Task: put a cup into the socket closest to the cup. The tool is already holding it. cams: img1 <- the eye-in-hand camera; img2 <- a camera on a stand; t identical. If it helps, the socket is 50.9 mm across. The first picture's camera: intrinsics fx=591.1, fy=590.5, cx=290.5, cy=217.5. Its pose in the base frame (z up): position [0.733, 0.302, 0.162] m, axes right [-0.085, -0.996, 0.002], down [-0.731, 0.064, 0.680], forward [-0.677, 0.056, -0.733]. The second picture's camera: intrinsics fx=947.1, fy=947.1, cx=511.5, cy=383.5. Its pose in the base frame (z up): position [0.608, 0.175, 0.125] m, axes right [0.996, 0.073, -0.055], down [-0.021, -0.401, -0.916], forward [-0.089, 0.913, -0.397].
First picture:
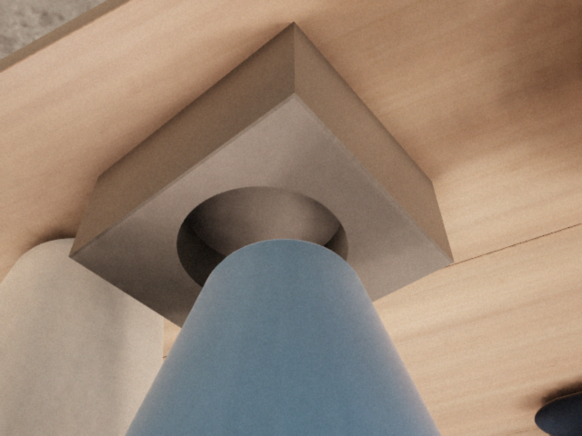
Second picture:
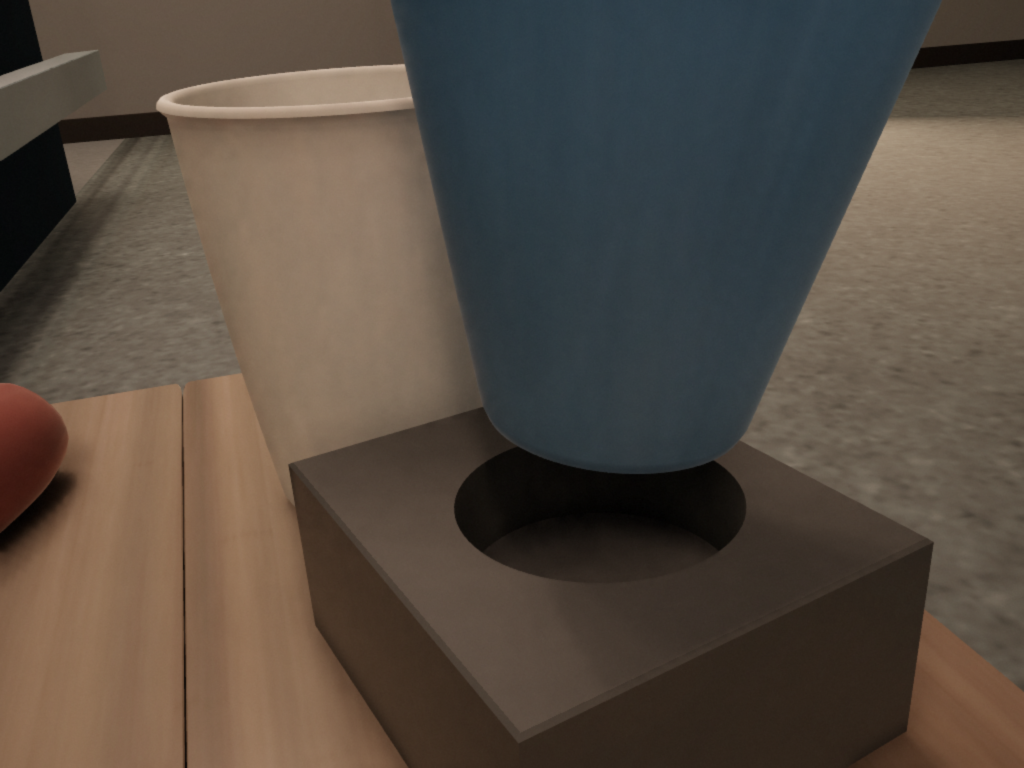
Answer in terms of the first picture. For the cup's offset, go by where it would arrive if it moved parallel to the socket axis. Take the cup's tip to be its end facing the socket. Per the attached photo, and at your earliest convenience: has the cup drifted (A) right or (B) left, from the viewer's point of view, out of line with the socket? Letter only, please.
A

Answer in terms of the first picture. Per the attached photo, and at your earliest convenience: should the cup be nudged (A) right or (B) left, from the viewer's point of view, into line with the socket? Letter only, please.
B

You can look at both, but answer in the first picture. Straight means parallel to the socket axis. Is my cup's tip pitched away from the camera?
Yes.

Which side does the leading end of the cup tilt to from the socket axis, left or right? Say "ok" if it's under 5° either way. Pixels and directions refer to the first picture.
ok

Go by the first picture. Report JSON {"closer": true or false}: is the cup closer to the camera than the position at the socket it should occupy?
{"closer": true}
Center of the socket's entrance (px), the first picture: (262, 251)
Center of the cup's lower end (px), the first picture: (283, 295)
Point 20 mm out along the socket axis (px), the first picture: (260, 304)
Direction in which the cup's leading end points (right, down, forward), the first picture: [-0.01, -0.61, 0.79]
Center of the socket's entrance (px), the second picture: (598, 497)
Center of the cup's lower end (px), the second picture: (612, 414)
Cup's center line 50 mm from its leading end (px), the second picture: (642, 94)
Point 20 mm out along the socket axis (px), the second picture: (595, 394)
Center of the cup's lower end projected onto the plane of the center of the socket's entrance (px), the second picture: (614, 517)
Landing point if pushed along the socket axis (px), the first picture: (284, 244)

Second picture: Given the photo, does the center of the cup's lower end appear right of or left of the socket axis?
Right
